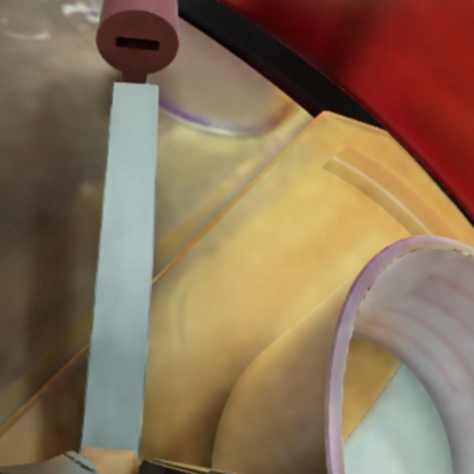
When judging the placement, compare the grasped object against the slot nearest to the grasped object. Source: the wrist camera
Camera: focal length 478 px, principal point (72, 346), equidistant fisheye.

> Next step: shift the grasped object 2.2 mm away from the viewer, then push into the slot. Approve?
No. Tilt the grasped object's tail end 9° toward the viewer, pivoting on its leading end. Twist it 2° clockwise, as seen from its tail end. Then make that move, and push it straight in.

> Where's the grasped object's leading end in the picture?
(135, 85)

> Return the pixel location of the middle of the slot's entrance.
(137, 43)

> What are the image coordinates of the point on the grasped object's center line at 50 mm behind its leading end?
(124, 260)

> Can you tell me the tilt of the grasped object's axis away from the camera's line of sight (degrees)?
47°

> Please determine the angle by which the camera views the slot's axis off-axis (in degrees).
32°

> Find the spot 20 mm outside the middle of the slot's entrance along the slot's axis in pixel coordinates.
(134, 81)

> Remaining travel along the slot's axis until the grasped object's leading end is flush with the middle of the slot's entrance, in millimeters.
24.6 mm

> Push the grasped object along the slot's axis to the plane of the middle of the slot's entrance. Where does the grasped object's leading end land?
(139, 38)

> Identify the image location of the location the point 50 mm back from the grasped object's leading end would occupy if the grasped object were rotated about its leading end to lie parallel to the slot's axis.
(121, 241)
